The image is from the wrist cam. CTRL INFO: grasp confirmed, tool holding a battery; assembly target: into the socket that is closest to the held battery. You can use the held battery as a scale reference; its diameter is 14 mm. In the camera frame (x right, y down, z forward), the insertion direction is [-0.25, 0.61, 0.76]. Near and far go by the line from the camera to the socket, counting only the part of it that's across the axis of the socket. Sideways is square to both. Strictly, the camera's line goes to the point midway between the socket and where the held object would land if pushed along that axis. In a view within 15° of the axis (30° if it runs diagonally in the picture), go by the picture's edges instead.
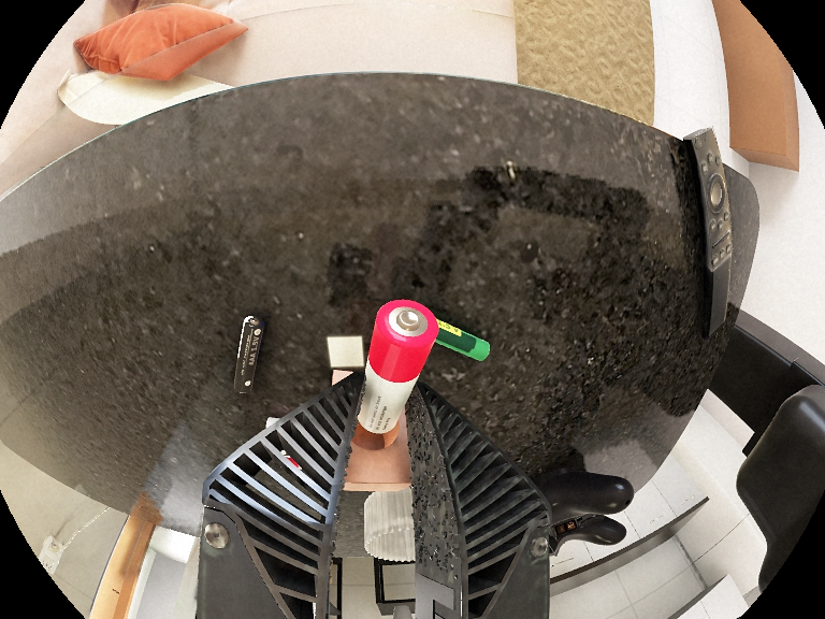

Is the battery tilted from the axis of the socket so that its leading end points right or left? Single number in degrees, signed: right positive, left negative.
3

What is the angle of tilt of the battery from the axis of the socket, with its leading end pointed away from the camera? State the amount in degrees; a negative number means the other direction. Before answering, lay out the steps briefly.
Leading end at (377, 415)
50 mm back along its center line: (409, 318)
If it were straight, that would be at (415, 338)
The difference has a component of 16.1 px farther from the camera
At about 3.74 px/mm, that's 16.1 / 3.74 = 4.3 mm
Its rear end leans asin(4.3 / 50) = 5° that way, so its leading end points closer to the camera
Final answer: -5

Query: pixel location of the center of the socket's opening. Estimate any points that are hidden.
(372, 423)

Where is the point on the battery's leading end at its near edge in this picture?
(369, 431)

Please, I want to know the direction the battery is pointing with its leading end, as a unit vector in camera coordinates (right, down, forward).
[-0.22, 0.69, 0.69]

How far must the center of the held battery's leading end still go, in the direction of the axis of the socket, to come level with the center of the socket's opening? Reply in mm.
4.3 mm

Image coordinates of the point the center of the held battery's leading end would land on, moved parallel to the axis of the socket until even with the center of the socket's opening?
(375, 418)
